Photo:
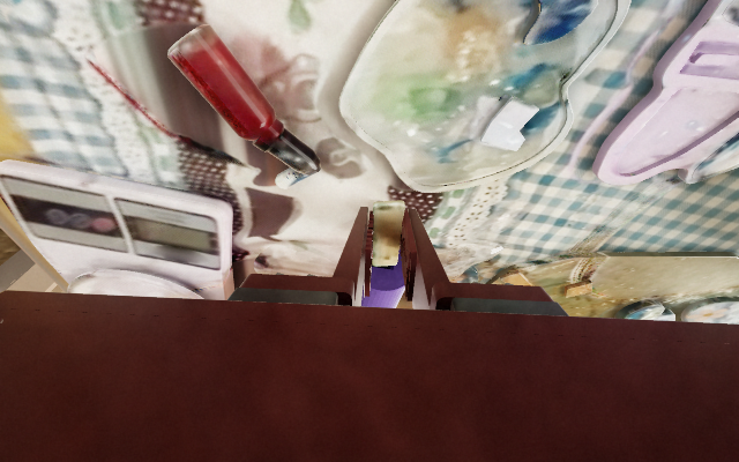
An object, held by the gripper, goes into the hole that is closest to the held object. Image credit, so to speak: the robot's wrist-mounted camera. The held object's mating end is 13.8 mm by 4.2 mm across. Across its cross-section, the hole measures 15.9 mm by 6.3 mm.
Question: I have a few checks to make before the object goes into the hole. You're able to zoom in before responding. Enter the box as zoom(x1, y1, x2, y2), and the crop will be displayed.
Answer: zoom(330, 190, 460, 320)
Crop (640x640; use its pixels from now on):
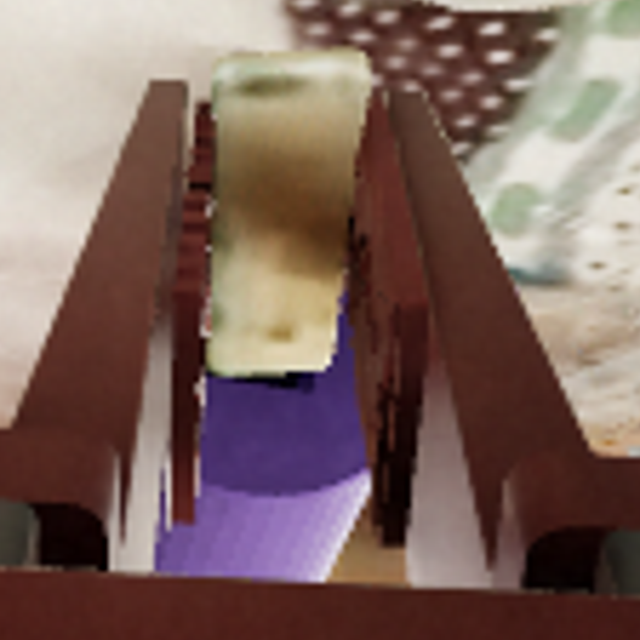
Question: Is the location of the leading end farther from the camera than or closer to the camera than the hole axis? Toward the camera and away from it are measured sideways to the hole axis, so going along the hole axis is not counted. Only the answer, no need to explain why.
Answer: closer
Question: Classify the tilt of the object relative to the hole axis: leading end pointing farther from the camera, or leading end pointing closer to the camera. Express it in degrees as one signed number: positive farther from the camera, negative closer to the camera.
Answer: -6
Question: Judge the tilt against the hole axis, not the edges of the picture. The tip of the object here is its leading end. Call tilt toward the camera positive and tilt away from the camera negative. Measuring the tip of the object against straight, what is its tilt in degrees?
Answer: +6°
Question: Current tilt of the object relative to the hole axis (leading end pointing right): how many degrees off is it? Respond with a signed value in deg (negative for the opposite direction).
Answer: 13
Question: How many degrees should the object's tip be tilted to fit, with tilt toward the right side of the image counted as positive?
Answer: -13°
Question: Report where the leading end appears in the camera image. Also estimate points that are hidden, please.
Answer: (266, 365)
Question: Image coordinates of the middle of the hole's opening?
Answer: (248, 361)
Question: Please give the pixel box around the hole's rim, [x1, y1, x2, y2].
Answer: [179, 329, 315, 393]
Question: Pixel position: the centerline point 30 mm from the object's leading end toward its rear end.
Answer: (280, 128)
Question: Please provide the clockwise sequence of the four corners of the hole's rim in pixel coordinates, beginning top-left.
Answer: (182, 329), (314, 352), (315, 393), (179, 371)
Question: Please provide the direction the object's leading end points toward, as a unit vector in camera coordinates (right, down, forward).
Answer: [-0.02, 0.82, 0.57]
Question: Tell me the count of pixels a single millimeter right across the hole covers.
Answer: 8.6
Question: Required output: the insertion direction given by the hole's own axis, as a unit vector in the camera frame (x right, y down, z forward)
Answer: [-0.20, 0.70, 0.68]
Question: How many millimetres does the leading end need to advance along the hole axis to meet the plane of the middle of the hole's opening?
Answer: 9.9 mm
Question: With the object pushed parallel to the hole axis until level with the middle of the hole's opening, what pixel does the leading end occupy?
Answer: (246, 420)
